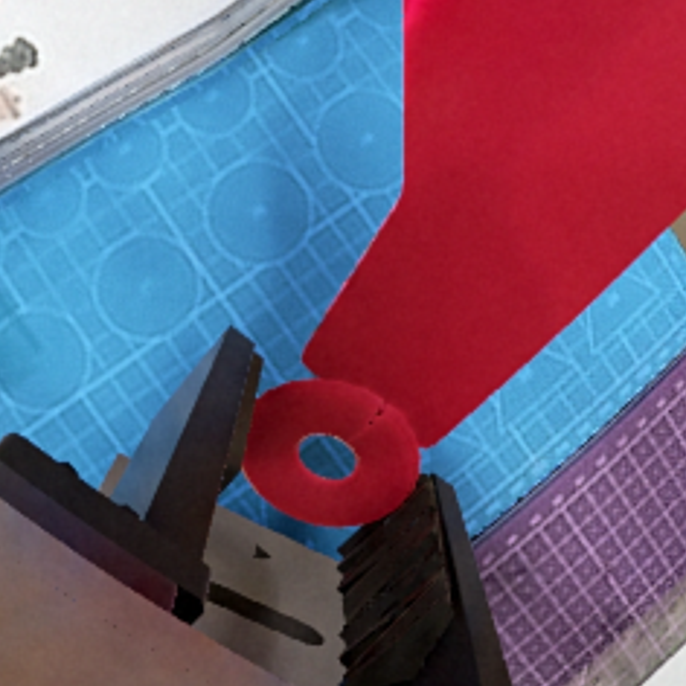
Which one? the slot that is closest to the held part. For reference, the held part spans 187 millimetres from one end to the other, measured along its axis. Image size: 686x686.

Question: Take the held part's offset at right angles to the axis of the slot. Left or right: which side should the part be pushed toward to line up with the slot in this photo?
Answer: right

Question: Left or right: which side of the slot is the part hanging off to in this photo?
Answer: left

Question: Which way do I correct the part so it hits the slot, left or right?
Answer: right

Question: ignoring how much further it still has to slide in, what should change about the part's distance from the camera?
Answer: make it farther

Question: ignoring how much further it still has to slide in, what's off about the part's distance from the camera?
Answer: it's too close

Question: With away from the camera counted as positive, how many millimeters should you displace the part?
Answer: 3.7 mm

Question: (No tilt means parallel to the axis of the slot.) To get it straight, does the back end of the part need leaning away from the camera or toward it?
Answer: Away from the camera
